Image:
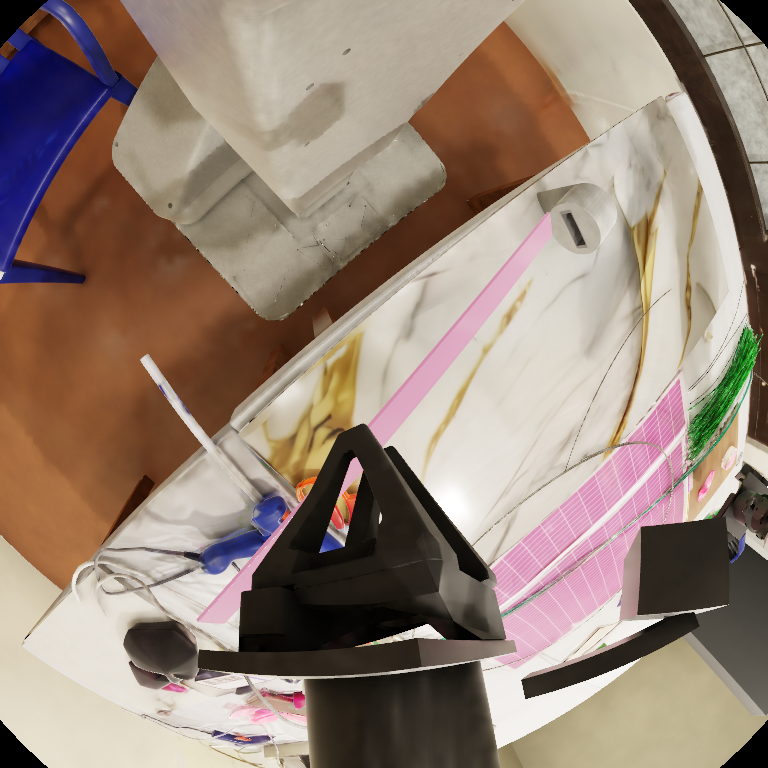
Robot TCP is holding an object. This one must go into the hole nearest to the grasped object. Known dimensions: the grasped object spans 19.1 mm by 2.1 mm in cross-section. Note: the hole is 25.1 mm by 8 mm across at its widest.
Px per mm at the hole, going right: 1.5
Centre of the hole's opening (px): (573, 229)
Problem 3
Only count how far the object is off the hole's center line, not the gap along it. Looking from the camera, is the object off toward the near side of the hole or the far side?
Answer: Far side
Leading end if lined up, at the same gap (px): (570, 233)
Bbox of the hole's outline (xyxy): [561, 212, 585, 245]
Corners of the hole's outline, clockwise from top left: (561, 214), (570, 212), (585, 244), (576, 245)
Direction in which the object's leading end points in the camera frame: [0.64, -0.73, 0.23]
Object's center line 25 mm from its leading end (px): (535, 242)
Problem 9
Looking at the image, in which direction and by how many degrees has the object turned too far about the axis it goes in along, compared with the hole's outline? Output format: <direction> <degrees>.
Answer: clockwise 26
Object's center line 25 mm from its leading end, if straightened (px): (533, 241)
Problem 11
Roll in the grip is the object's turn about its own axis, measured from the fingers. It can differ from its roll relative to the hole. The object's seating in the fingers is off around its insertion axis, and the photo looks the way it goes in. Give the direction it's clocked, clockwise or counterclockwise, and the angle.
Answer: clockwise, 11°
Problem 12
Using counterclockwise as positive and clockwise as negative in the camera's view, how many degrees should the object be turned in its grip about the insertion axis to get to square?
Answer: +11°
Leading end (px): (550, 223)
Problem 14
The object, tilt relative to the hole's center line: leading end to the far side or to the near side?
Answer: Far side
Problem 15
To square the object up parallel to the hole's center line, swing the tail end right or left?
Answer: Left
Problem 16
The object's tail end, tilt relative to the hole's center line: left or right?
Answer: Right
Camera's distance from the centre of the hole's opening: 25.5 cm
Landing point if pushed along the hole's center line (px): (553, 220)
